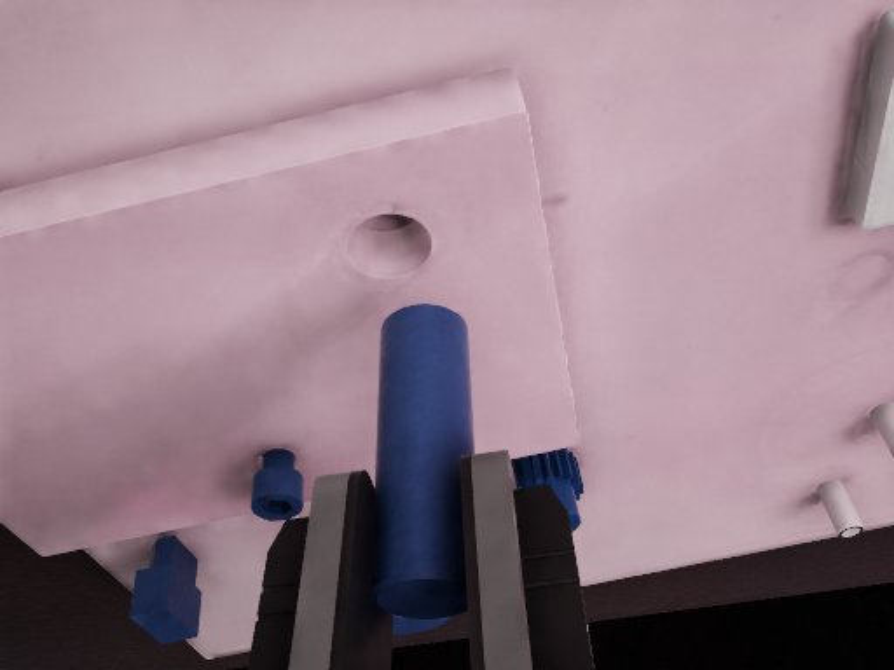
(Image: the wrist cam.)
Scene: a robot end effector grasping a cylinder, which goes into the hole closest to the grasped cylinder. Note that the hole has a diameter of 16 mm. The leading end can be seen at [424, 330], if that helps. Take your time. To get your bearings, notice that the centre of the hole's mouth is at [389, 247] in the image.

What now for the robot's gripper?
Tilt the cylinder's back end 4.9° to the right and 2.4° nearer to the camera, pivoting on its leading end. Shift the cylinder 0.47 cm to the left. Then slide it straight in.
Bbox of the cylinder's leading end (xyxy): [380, 300, 468, 357]
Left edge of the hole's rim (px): [347, 252]
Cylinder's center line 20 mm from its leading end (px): [425, 425]
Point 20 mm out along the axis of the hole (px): [396, 322]
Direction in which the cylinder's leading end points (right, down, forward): [-0.02, -0.77, 0.64]
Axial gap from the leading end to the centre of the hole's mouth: 2.27 cm
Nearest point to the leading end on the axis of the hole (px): [397, 333]
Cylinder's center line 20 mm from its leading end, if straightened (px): [435, 421]
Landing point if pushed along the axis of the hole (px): [413, 244]
